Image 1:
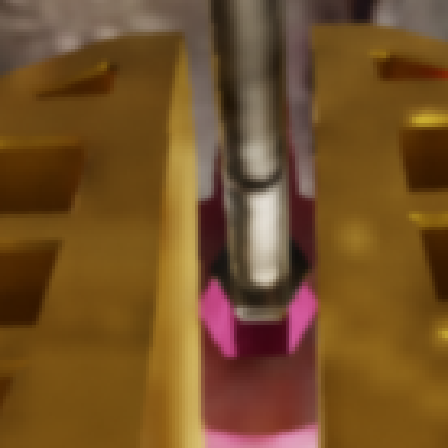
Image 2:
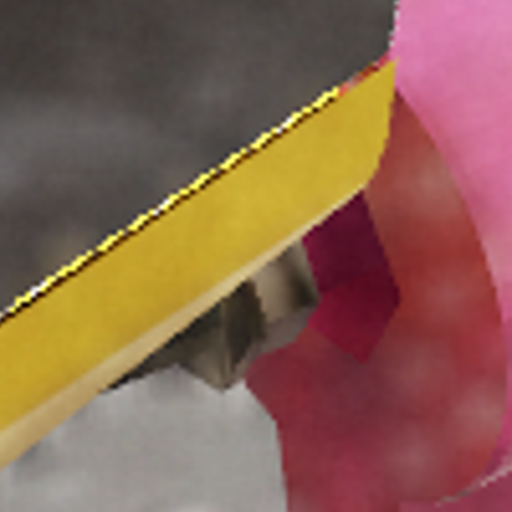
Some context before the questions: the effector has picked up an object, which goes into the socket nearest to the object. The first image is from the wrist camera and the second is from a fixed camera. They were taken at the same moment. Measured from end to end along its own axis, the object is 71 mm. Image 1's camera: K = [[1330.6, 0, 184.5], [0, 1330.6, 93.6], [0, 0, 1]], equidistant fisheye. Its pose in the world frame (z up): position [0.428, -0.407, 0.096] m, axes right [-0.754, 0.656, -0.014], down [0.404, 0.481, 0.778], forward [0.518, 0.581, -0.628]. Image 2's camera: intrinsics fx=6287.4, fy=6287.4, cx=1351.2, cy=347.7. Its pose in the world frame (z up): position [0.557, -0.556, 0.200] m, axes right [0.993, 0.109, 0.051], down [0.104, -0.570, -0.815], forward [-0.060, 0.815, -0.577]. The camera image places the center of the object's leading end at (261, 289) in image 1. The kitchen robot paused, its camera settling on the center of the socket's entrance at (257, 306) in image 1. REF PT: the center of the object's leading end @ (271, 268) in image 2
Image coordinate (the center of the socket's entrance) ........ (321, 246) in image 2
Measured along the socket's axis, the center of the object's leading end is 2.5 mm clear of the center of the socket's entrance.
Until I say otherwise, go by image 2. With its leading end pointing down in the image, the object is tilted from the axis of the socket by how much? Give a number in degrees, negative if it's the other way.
4
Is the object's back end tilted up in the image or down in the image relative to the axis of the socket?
Up
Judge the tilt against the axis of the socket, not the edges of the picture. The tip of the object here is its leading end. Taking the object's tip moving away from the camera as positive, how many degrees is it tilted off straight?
3°
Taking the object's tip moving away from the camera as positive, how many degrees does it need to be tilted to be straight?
-3°
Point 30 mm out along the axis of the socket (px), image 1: (244, 98)
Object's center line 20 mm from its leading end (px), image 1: (254, 176)
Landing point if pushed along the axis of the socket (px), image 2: (315, 247)
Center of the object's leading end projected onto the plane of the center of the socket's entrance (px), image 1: (262, 303)
